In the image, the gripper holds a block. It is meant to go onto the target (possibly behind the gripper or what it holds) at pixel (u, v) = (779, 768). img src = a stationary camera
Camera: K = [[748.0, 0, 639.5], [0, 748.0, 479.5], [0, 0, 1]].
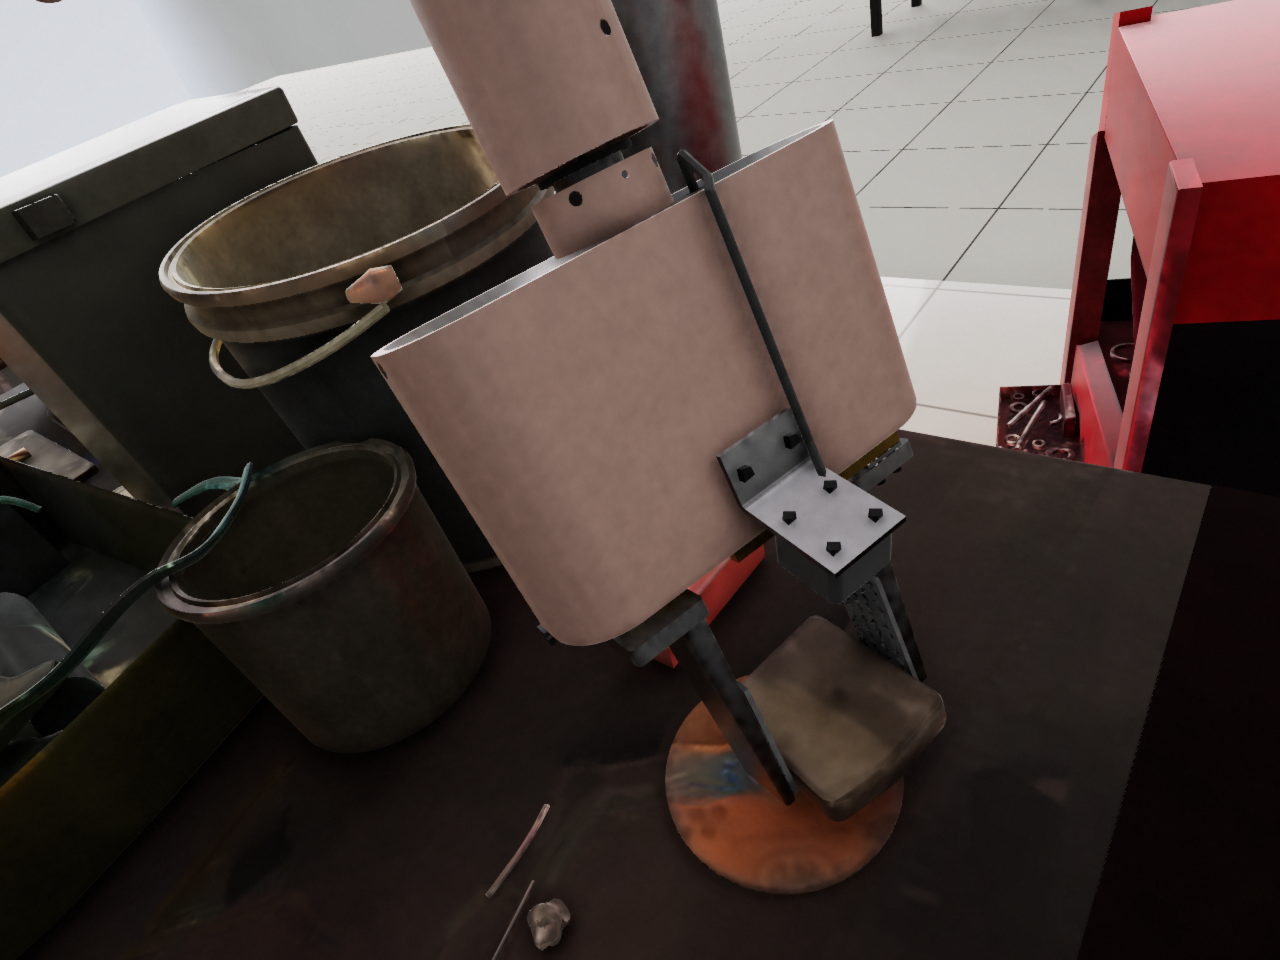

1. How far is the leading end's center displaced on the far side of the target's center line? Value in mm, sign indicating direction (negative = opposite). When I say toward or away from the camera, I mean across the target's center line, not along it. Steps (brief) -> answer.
Leading end at (832, 720), target at (779, 768)
Gap along the axis ≈ 17.9 mm
Pushed straight on, it lands at (836, 745)
Its miss has a component of 14.2 px away from the camera
Scale that way ≈ 2.39 px/mm
Offset = 14.2 / 2.39 = 5.9 mm
=> 5.9

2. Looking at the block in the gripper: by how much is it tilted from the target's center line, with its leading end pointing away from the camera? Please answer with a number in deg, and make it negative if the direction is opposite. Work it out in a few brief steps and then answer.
Leading end at (832, 720)
10 mm back along its center line: (830, 705)
If it were straight, that would be at (830, 705)
The difference has a component of 0.1 px away from the camera
At about 2.41 px/mm, that's 0.1 / 2.41 = 0.0 mm
Its upper end leans asin(0.0 / 10) = 0° that way
=> 0
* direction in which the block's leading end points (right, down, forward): [0.25, 0.75, 0.61]
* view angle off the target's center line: 29 deg
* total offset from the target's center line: 24.3 mm
